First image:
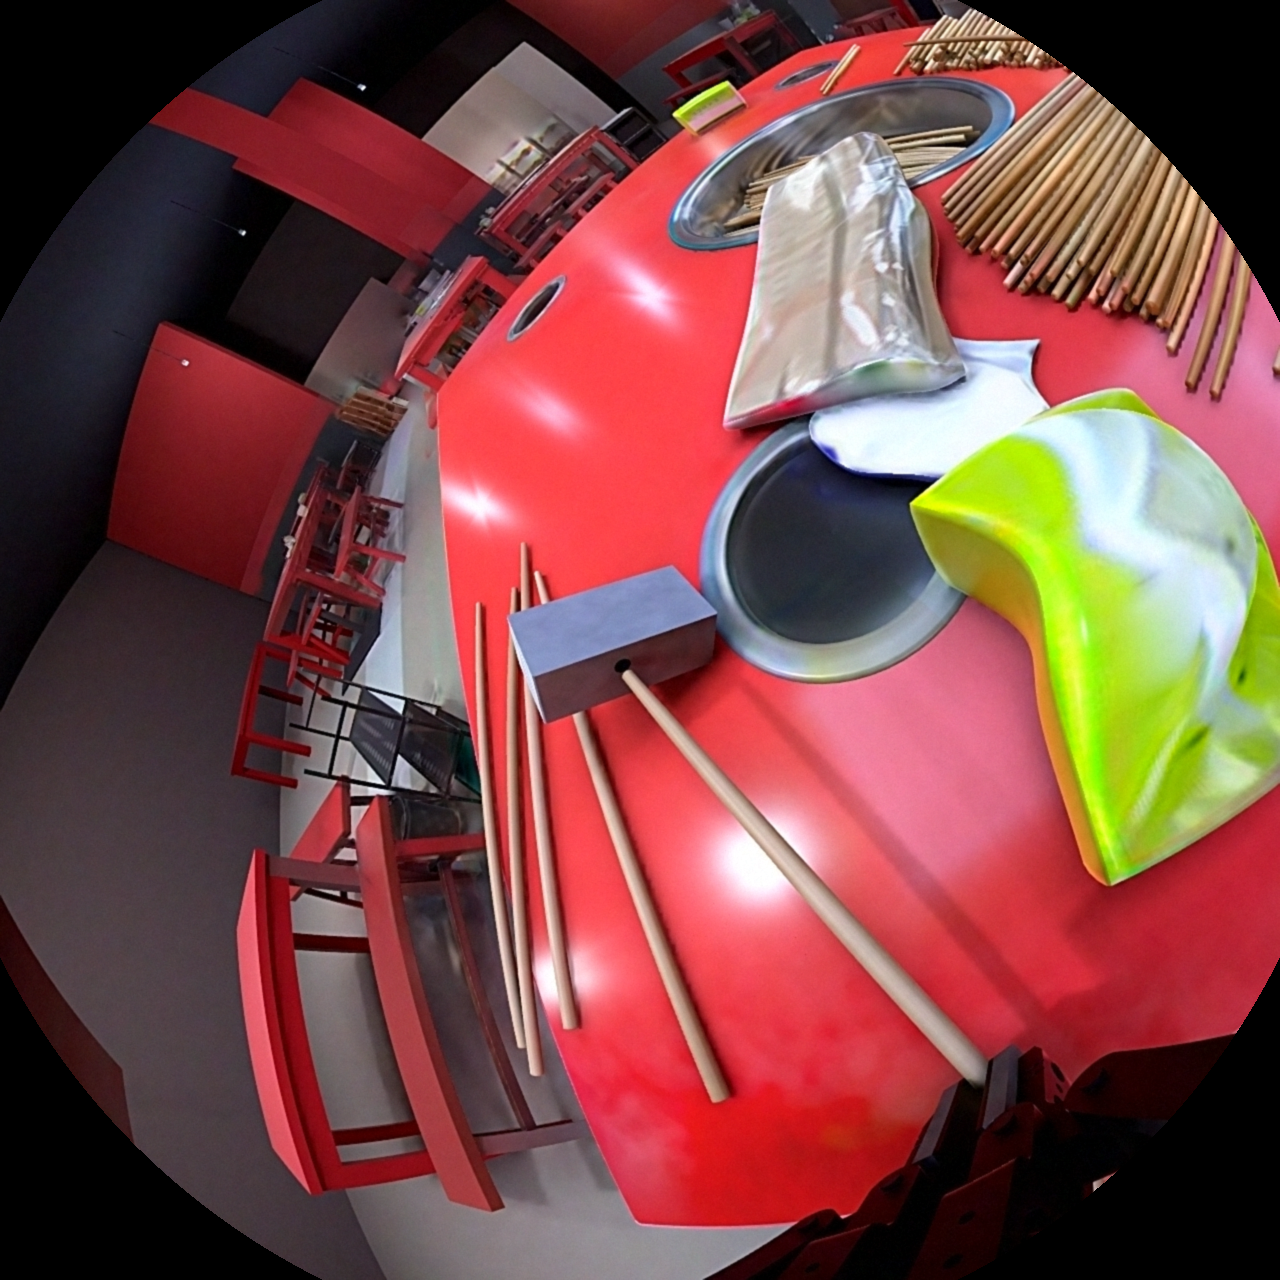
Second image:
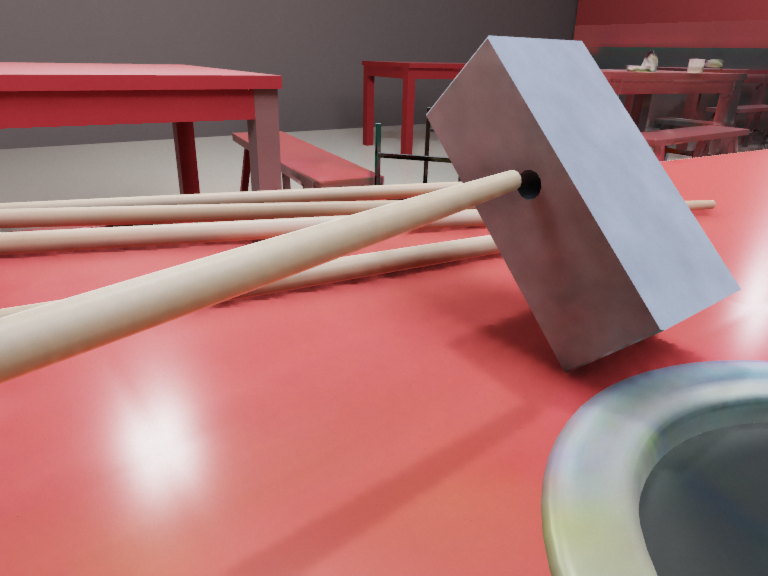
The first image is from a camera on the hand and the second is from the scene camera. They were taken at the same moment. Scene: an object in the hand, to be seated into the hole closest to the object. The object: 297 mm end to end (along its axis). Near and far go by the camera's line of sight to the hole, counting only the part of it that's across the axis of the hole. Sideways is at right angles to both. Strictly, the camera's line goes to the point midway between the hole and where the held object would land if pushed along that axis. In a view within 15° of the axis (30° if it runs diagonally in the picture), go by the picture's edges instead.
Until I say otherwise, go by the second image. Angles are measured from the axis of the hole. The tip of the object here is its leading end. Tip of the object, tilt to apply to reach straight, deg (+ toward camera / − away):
3°
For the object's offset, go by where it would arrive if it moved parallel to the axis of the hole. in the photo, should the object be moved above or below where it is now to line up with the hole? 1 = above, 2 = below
2
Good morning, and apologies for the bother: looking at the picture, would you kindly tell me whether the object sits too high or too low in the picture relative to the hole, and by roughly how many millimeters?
Too high, by 1.6 mm
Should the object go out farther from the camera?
Yes
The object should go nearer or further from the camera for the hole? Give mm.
Further, 1.1 mm.
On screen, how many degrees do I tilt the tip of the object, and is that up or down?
6°, down
